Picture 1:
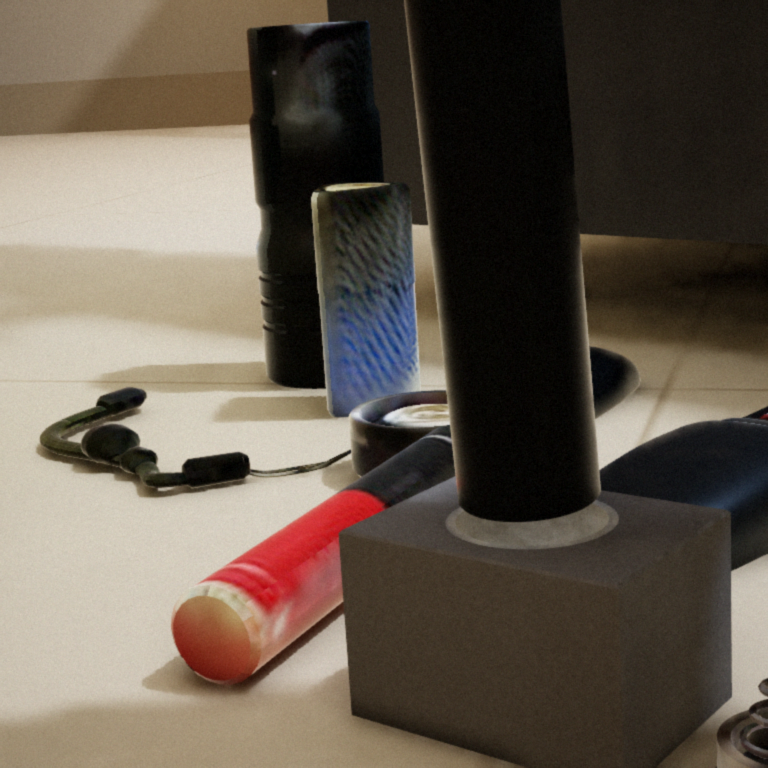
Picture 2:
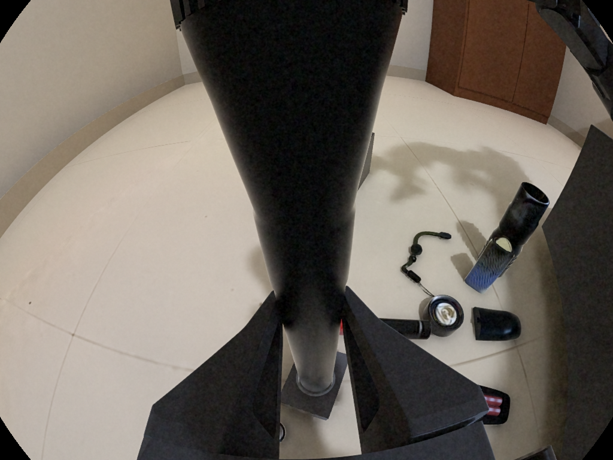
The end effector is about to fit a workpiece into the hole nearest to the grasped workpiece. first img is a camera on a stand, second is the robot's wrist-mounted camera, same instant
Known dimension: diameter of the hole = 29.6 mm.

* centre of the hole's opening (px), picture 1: [531, 519]
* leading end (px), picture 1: [529, 497]
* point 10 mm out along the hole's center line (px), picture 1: [529, 470]
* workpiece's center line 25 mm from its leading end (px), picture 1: [517, 373]
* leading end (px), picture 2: [316, 376]
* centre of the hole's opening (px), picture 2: [315, 377]
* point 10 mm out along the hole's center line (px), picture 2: [315, 375]
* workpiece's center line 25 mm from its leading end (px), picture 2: [315, 368]
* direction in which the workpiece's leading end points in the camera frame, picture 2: [0.05, 0.75, 0.66]
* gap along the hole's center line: 4.4 mm
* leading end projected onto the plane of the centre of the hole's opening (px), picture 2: [315, 377]
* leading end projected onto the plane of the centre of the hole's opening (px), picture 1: [530, 518]
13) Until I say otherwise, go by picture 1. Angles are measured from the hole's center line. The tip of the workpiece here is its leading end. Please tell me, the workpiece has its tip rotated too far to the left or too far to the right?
Too far to the right.
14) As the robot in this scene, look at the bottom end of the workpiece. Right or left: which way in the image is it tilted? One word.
right
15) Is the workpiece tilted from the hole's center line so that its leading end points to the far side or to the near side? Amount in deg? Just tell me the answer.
2° to the far side
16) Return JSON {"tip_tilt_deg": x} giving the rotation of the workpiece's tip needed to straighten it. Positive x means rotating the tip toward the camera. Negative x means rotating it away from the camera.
{"tip_tilt_deg": 2}
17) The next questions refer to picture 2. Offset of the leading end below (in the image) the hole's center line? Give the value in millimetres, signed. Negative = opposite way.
-0.3
